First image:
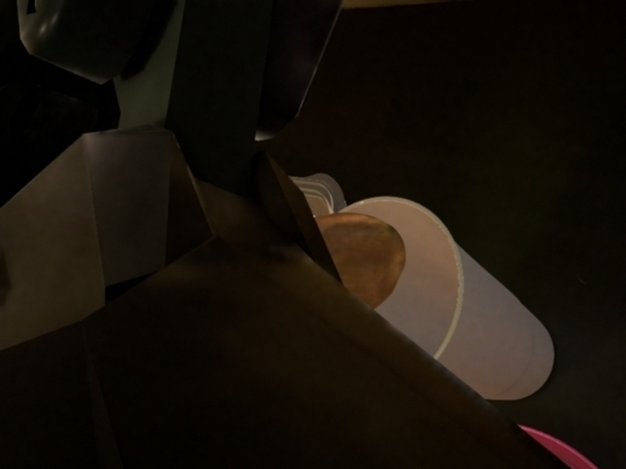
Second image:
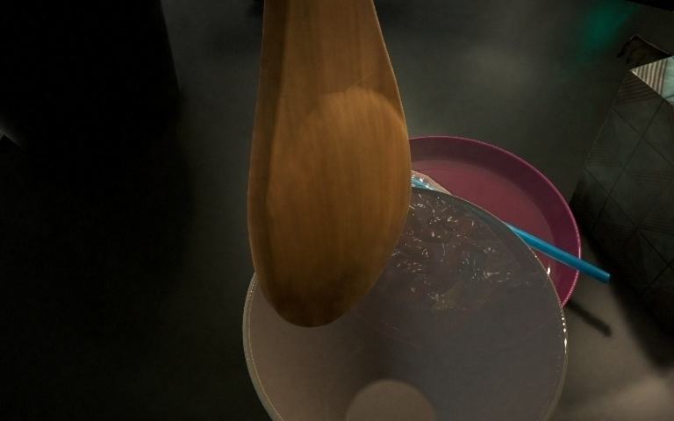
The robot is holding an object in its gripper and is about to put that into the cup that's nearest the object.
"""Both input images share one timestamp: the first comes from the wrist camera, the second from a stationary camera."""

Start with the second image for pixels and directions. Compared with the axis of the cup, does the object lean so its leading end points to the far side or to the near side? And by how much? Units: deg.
near side, 12 degrees

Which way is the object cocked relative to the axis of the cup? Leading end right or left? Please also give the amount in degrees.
right, 1 degree

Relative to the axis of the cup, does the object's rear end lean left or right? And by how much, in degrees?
left, 1 degree

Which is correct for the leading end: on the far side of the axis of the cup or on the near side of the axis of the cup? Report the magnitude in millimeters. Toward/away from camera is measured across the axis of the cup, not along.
near side, 0.1 mm
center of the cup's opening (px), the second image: (398, 307)
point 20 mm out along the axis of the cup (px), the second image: (400, 276)
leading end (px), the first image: (394, 276)
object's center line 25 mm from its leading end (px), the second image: (334, 251)

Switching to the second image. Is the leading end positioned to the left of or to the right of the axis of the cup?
left

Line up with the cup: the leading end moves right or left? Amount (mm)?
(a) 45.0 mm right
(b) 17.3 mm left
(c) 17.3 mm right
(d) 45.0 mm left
c
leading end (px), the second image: (341, 307)
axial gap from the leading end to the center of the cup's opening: 2.2 mm
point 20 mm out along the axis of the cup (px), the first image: (343, 281)
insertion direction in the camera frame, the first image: [0.61, 0.30, 0.74]
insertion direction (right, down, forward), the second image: [0.08, 0.59, 0.80]
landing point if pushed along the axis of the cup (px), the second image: (342, 310)
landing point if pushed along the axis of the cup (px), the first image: (397, 277)
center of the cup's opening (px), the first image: (367, 292)
